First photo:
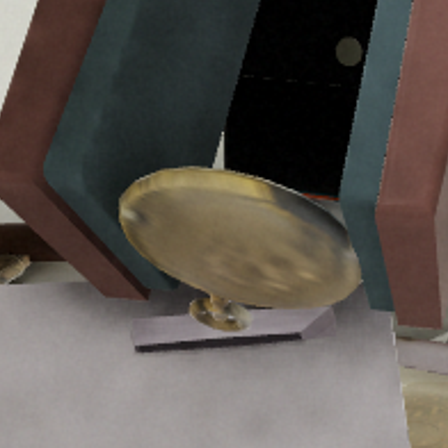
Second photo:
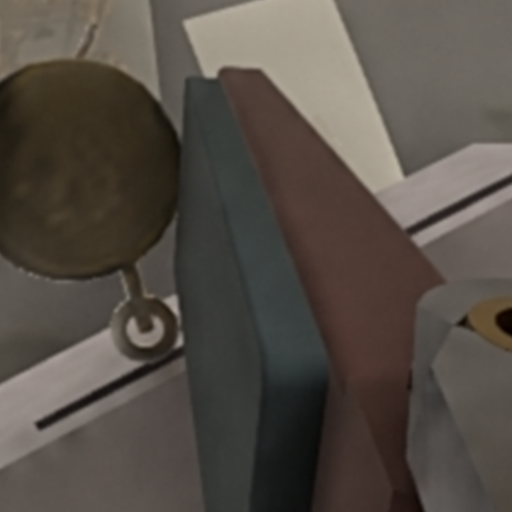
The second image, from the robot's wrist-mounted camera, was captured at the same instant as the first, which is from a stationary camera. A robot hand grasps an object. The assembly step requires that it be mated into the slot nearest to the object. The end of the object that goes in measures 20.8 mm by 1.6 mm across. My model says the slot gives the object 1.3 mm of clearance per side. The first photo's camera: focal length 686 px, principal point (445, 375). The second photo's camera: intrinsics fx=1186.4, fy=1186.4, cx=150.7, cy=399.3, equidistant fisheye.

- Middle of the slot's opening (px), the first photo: (239, 328)
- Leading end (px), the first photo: (217, 325)
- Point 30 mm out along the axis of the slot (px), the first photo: (287, 259)
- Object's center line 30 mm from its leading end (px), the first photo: (264, 198)
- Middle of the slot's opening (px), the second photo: (138, 373)
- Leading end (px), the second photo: (158, 358)
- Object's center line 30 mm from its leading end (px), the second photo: (29, 83)
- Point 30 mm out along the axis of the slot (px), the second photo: (8, 94)
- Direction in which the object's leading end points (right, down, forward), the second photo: [0.39, 0.81, 0.43]
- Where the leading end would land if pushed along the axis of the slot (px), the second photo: (160, 363)
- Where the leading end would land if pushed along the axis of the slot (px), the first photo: (217, 326)
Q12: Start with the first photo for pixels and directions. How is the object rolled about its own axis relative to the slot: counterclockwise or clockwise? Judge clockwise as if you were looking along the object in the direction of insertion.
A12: Clockwise
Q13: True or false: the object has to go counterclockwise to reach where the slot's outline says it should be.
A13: True.
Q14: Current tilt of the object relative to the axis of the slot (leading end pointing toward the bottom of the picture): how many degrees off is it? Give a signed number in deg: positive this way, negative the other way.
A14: 9
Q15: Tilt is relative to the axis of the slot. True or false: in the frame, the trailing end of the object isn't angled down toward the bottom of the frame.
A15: True
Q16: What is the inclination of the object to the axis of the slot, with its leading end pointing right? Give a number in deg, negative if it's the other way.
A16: -1
